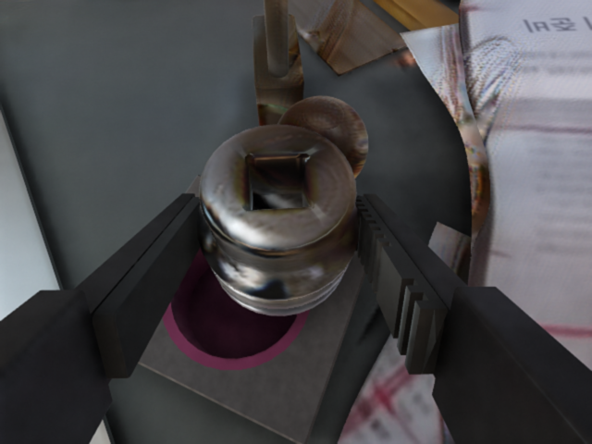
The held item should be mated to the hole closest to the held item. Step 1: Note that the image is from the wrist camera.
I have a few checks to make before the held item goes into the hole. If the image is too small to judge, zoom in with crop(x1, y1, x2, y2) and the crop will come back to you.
crop(80, 124, 400, 444)
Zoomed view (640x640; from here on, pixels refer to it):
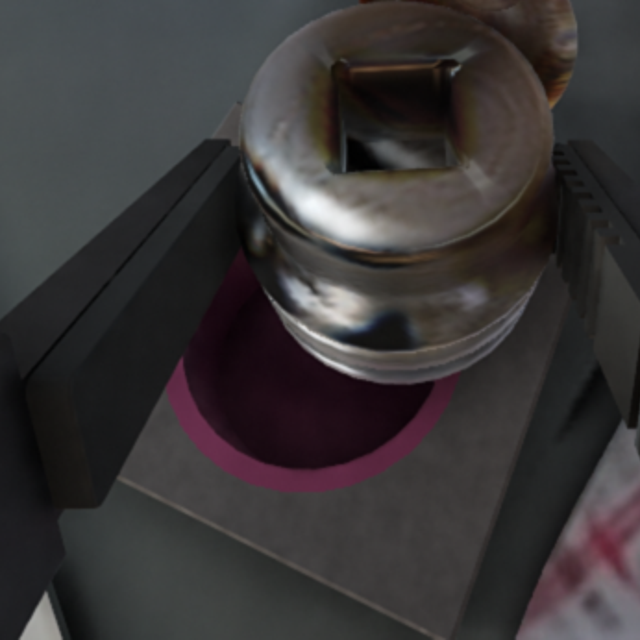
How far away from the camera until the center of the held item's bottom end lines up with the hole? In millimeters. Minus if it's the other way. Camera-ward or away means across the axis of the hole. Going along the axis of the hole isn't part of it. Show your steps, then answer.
Leading end at x=401, y=249, hole at x=315, y=328
Gap along the axis ≈ 12.9 mm
Pushed straight in, it lands at x=402, y=276
Its miss has a component of 27.5 px further from the camera
Scale that way ≈ 5.51 px/mm
Offset = 27.5 / 5.51 = 5.0 mm
Answer: -5.0
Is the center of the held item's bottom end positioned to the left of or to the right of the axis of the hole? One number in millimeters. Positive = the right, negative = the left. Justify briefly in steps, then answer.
Leading end at x=401, y=249, hole at x=315, y=328
Gap along the axis ≈ 12.9 mm
Pushed straight in, it lands at x=402, y=276
Its miss has a component of 97.3 px to the right
Scale that way ≈ 5.83 px/mm
Offset = 97.3 / 5.83 = 16.7 mm
Answer: 16.7
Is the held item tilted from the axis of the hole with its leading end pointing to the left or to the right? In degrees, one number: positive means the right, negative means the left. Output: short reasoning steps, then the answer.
Leading end at x=401, y=249
30 mm back along its center line: x=398, y=151
If it were straight, that would be at x=395, y=153
The difference has a component of 3.5 px to the right
At about 8.29 px/mm, that's 3.5 / 8.29 = 0.4 mm
Its back end leans asin(0.4 / 30) = 1° that way, so its leading end points to the left
Answer: -1
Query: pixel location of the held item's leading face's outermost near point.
x=439, y=380
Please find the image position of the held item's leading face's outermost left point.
x=266, y=283
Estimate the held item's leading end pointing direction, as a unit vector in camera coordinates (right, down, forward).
[-0.03, 0.46, 0.89]
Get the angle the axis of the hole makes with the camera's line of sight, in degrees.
18
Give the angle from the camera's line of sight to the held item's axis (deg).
23
